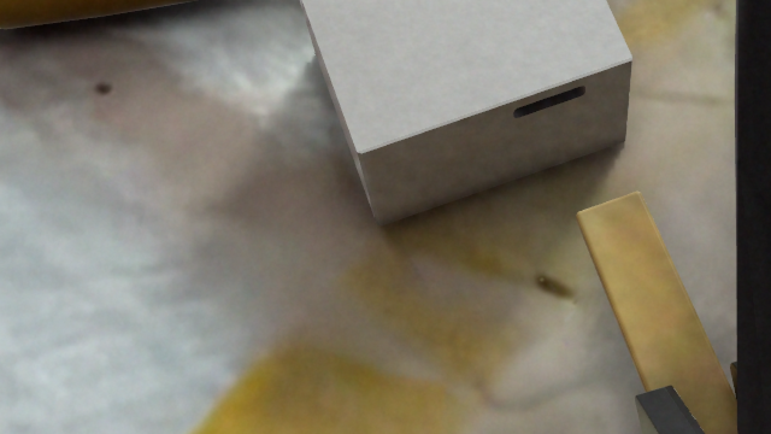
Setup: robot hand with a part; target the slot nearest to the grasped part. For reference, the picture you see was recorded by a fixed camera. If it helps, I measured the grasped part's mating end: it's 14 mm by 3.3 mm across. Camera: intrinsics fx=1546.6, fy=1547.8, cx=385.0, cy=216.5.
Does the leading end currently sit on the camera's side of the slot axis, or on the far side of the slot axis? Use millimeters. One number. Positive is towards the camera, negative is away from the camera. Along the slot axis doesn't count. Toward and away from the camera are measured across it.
-5
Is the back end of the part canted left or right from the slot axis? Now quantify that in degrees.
0°
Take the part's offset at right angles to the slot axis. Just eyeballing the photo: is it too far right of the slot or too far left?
It's too far right.
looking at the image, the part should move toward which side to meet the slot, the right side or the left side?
the left side
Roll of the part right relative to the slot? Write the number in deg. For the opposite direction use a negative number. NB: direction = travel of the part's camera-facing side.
1
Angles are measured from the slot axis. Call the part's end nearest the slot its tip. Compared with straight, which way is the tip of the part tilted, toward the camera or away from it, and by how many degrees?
Away from the camera, 4°
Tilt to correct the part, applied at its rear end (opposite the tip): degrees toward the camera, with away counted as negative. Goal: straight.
-4°
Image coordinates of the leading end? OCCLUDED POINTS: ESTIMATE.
(607, 203)
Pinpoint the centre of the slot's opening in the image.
(549, 102)
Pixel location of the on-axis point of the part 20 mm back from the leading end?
(645, 292)
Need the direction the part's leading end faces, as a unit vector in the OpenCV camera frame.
[-0.29, -0.83, 0.47]
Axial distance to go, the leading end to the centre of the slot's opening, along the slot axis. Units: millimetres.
22 mm
